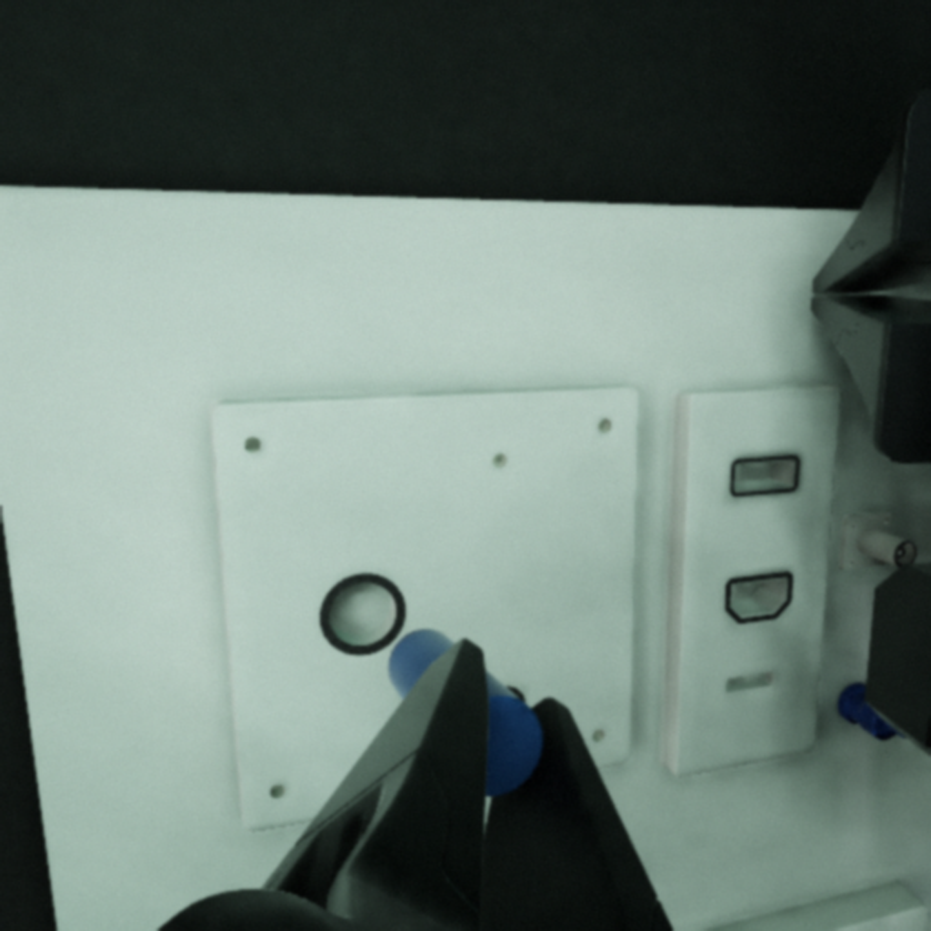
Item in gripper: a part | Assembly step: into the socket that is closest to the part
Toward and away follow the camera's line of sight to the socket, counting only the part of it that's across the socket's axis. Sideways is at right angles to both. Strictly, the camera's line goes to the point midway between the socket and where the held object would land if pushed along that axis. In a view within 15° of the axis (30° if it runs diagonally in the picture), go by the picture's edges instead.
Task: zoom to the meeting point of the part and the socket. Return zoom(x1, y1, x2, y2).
zoom(160, 530, 540, 910)
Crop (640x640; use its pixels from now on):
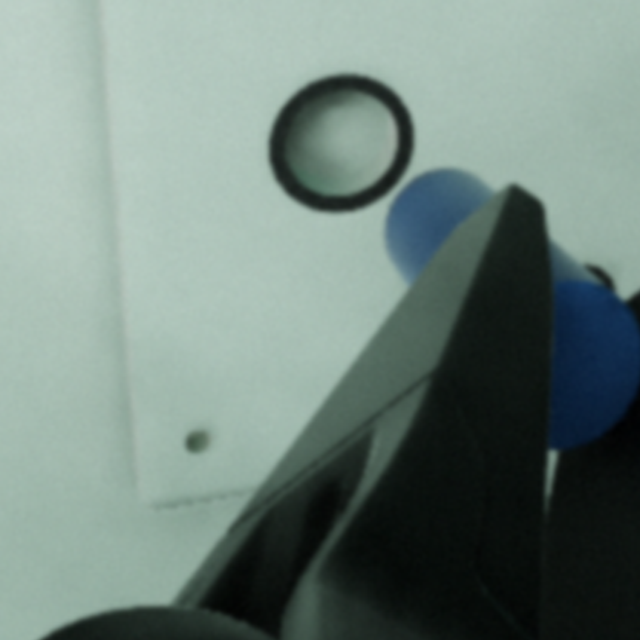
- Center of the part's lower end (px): (443, 227)
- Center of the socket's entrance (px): (342, 144)
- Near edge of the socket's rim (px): (320, 95)
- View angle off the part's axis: 20°
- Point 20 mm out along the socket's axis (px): (362, 197)
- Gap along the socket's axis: 32.4 mm
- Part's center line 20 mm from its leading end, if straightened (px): (480, 302)
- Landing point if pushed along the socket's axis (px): (397, 138)

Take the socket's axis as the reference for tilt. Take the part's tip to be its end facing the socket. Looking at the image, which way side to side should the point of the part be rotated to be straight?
Right

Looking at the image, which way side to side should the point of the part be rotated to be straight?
Right

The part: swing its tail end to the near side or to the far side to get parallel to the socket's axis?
Far side

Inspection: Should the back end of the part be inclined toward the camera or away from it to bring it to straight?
The back end should be inclined 8° away from the camera.
